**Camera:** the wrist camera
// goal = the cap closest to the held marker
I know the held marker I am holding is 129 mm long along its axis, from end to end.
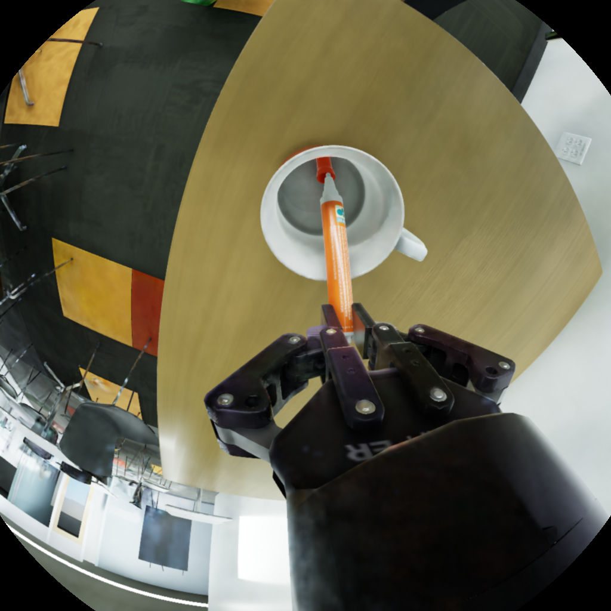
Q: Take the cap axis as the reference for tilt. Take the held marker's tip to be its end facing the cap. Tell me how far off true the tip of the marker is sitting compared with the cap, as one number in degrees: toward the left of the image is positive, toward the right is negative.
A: -2°
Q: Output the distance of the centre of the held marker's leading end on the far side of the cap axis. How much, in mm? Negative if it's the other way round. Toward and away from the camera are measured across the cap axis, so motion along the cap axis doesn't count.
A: -8.7
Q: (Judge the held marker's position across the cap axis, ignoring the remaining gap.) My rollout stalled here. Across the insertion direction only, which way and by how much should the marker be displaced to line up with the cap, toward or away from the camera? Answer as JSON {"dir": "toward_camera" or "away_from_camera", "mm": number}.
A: {"dir": "away_from_camera", "mm": 8.7}
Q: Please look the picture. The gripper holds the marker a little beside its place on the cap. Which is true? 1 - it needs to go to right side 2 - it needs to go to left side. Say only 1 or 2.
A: 2
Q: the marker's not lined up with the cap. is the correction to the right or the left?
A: to the left
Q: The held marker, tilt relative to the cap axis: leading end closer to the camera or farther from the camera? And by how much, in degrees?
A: 6° closer
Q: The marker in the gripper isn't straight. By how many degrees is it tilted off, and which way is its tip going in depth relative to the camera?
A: 6°, tip toward the camera
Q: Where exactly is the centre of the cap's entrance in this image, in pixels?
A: [326, 177]
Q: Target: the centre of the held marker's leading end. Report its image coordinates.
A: [328, 173]
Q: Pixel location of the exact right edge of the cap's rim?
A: [333, 176]
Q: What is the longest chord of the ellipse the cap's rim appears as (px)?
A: 15
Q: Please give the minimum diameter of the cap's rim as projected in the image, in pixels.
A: 10
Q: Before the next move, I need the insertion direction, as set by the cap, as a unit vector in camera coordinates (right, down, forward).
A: [-0.07, -0.97, 0.23]
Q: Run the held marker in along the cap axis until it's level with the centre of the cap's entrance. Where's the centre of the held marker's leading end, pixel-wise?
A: [327, 170]
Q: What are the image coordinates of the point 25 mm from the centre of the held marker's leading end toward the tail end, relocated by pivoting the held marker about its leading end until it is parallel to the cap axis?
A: [331, 197]
